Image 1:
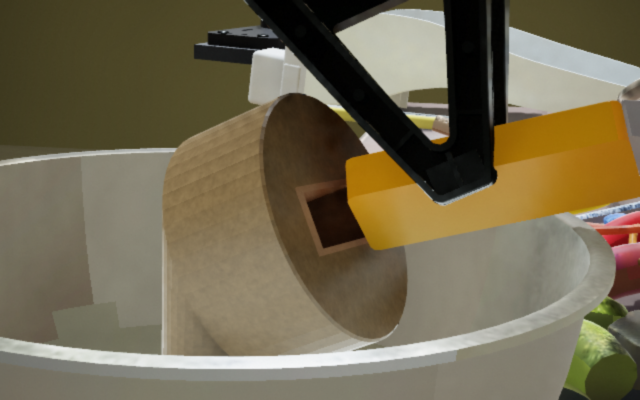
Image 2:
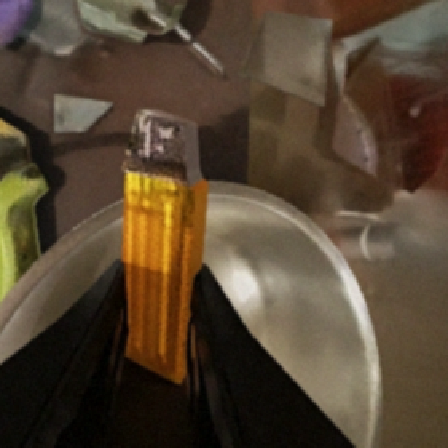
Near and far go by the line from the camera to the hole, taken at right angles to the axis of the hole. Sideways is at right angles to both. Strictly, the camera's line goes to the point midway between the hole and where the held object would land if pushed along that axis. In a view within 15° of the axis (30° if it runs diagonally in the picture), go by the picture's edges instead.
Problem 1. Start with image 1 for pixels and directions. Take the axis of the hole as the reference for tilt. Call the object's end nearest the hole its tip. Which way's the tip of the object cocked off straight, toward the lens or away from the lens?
Toward
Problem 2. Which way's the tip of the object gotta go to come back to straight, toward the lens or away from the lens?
Away
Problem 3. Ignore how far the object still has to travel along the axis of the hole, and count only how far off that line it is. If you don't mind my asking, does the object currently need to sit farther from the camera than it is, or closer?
closer
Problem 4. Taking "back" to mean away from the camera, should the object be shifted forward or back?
forward
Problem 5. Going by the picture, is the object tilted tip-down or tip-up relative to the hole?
tip-up
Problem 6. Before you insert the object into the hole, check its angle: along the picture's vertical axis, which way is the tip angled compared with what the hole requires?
Up
